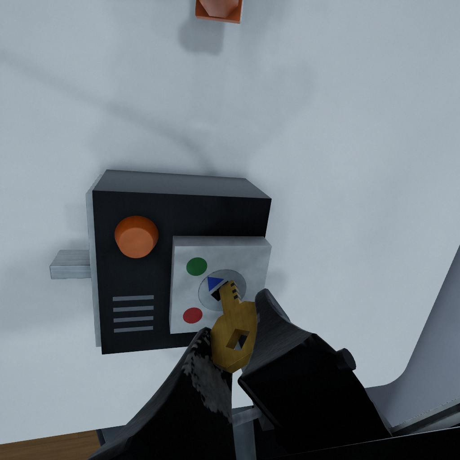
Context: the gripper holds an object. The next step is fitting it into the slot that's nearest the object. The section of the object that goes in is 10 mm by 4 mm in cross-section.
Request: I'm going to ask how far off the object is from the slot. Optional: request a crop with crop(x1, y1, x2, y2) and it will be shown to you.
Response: crop(180, 240, 280, 340)
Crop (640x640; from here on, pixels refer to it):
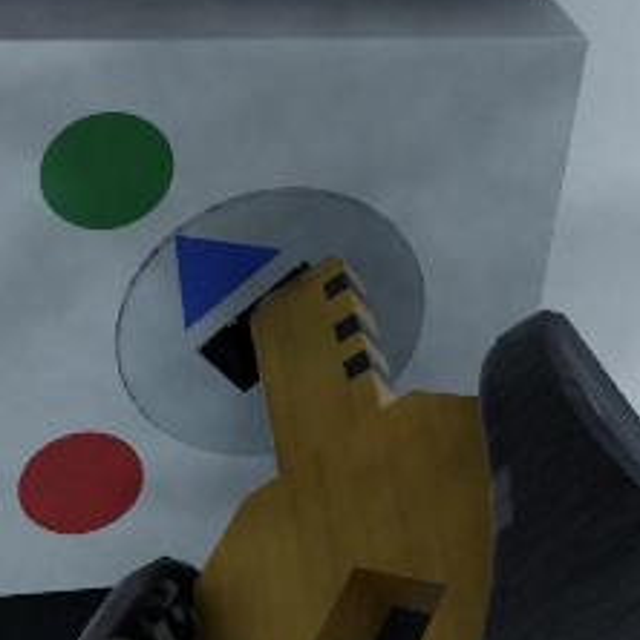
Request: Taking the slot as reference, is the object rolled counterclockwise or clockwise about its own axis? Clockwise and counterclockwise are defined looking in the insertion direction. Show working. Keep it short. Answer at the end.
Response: Across its leading end, its midline runs from (261, 309) to (342, 255)
Matched to the slot, that would run from (262, 311) to (341, 253)
So it's rolled about 3° clockwise
=> clockwise
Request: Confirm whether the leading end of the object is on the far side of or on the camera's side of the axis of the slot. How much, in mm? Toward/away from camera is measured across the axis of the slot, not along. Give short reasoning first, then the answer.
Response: Leading end at (301, 282), slot at (273, 327)
Gap along the axis ≈ 6.2 mm
Pushed straight in, it lands at (286, 246)
Its miss has a component of 70.0 px towards the camera
Scale that way ≈ 8.77 px/mm
Offset = 70.0 / 8.77 = 8.0 mm
=> 8.0 mm to the camera's side
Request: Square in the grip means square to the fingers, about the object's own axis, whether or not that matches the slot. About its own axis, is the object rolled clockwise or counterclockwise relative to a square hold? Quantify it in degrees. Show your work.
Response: Across its leading end, its midline runs from (261, 309) to (342, 255)
Square in the fingers, that would run from (261, 310) to (342, 255)
So it's rolled about 1° clockwise
=> 1 degree clockwise
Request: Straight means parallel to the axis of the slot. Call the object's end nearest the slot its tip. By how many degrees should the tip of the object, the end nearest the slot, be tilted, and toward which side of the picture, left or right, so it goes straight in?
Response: 6° to the left
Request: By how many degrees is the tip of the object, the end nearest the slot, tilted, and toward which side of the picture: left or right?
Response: 6° to the right
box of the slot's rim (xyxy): [205, 268, 341, 384]
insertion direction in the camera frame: [-0.24, -0.38, 0.89]
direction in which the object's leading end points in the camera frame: [-0.15, -0.42, 0.90]
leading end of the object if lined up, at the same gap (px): (289, 365)
